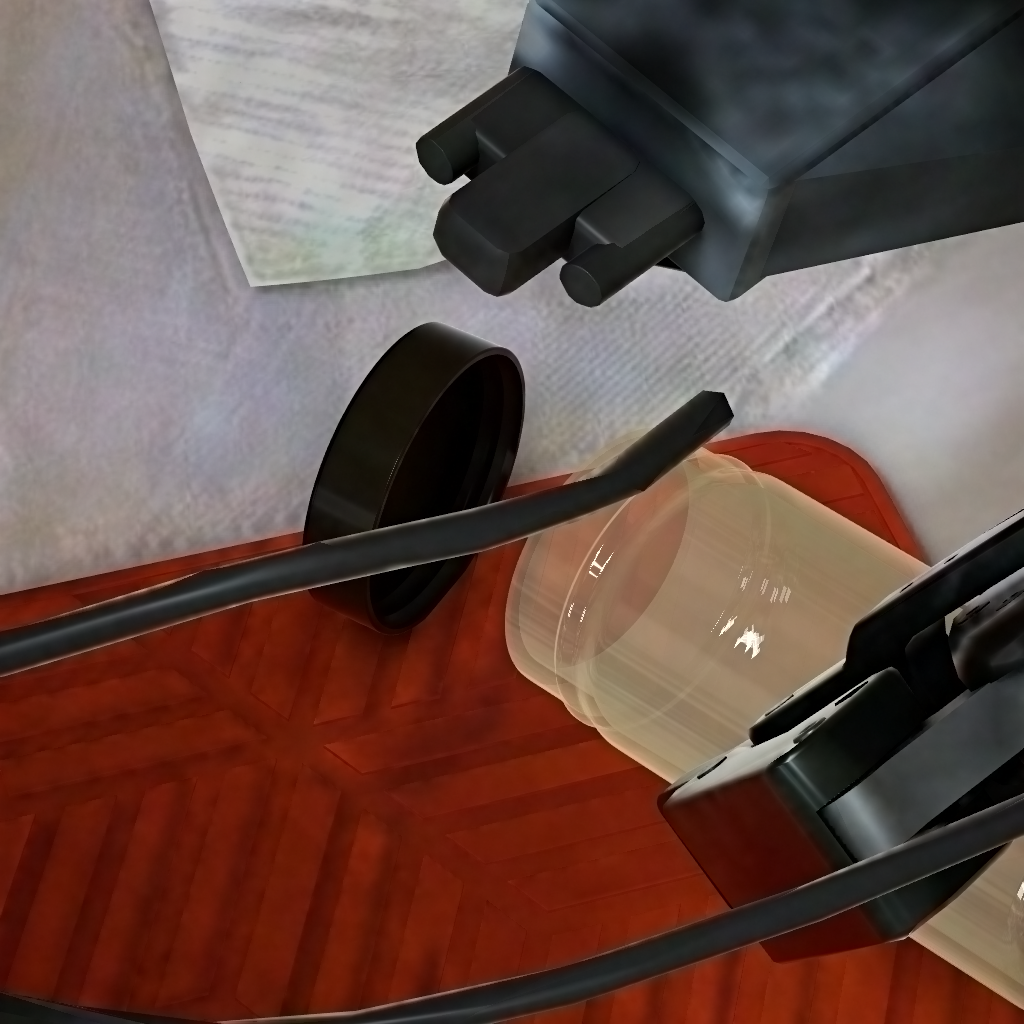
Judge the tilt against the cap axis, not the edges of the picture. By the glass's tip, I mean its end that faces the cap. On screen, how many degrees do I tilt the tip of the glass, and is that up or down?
6.7°, down
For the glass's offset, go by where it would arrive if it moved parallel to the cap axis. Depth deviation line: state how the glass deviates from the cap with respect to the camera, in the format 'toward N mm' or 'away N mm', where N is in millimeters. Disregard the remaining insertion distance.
toward 5.6 mm
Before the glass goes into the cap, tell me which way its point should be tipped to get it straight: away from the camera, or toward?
Toward
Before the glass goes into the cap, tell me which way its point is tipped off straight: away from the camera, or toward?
Away
